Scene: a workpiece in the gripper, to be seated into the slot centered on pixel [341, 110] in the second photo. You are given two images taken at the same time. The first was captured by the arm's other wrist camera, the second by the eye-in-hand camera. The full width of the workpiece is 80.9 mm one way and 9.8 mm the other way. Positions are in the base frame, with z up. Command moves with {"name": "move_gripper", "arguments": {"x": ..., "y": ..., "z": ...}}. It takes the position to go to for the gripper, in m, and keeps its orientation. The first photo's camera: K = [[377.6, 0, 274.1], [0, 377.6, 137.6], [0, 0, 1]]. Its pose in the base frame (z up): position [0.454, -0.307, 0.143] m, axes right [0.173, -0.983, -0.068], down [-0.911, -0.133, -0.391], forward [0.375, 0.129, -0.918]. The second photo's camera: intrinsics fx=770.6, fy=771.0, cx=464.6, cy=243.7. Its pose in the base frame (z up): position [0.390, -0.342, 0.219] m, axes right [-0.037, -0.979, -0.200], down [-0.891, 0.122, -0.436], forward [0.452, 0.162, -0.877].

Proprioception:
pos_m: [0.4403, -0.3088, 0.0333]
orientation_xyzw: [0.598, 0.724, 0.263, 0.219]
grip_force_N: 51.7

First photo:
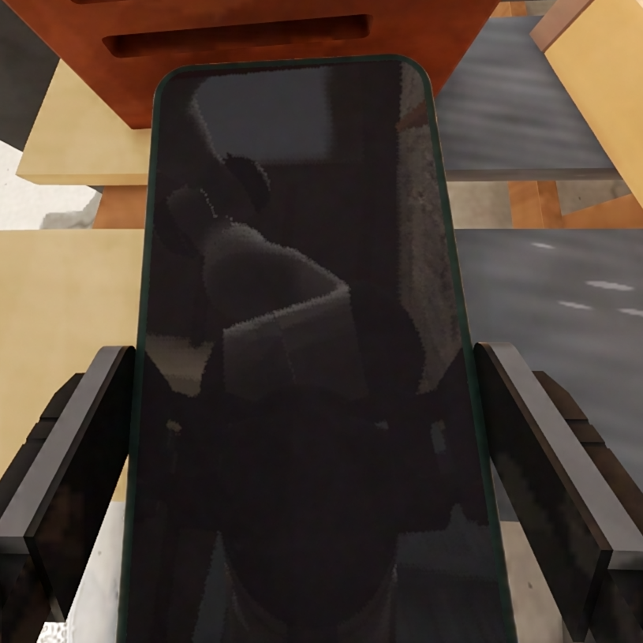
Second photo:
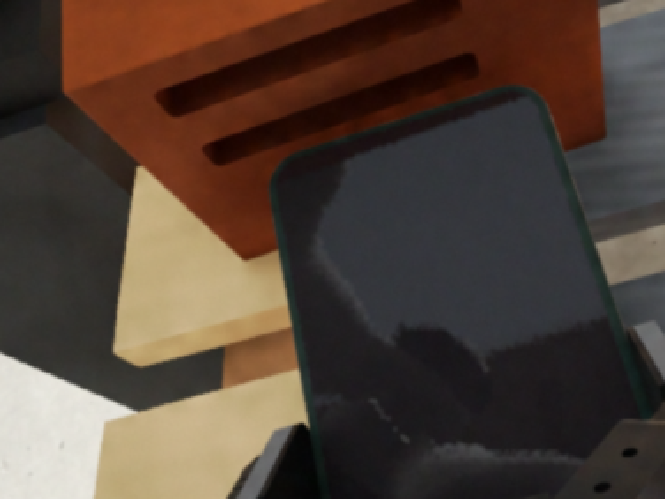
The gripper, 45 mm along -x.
{"name": "move_gripper", "arguments": {"x": 0.3953, "y": -0.3088, "z": 0.0333}}
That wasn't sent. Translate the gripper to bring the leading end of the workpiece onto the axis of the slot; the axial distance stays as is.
{"name": "move_gripper", "arguments": {"x": 0.4369, "y": -0.2940, "z": 0.0370}}
